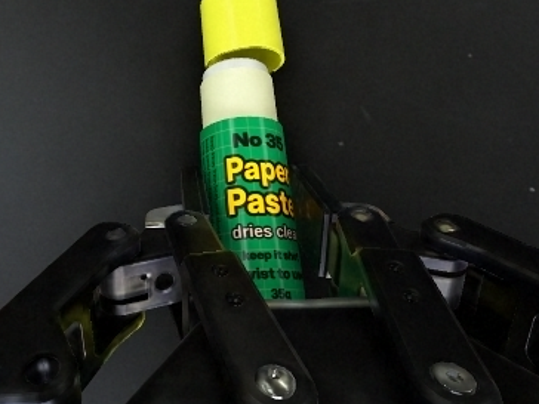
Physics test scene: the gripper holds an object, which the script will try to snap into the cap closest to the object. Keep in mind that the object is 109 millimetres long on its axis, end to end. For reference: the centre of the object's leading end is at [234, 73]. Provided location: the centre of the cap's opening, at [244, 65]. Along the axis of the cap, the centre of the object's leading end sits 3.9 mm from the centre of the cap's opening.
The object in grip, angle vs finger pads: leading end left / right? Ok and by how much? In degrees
0°
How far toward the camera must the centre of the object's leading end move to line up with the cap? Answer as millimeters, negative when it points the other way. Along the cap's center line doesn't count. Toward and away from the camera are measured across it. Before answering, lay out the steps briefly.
Leading end at [234, 73], cap at [244, 65]
Gap along the axis ≈ 3.9 mm
Pushed straight in, it lands at [233, 64]
Its miss has a component of 2.0 px toward the camera
Scale that way ≈ 1.12 px/mm
Offset = 2.0 / 1.12 = 1.8 mm
So: -1.8
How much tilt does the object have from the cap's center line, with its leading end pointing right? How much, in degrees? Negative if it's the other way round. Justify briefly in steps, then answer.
Leading end at [234, 73]
50 mm back along its center line: [247, 200]
If it were straight, that would be at [248, 202]
The difference has a component of 1.4 px left
At about 2.92 px/mm, that's 1.4 / 2.92 = 0.5 mm
Its rear end leans asin(0.5 / 50) = 1° that way, so its leading end points right
So: +1
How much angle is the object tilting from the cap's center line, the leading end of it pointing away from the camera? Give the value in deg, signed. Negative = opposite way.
+4
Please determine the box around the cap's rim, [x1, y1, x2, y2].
[209, 48, 281, 80]
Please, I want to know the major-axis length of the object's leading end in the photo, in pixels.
66 px
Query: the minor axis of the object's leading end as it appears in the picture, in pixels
31 px
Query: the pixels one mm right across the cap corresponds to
2.6
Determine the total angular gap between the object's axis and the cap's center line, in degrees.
4°
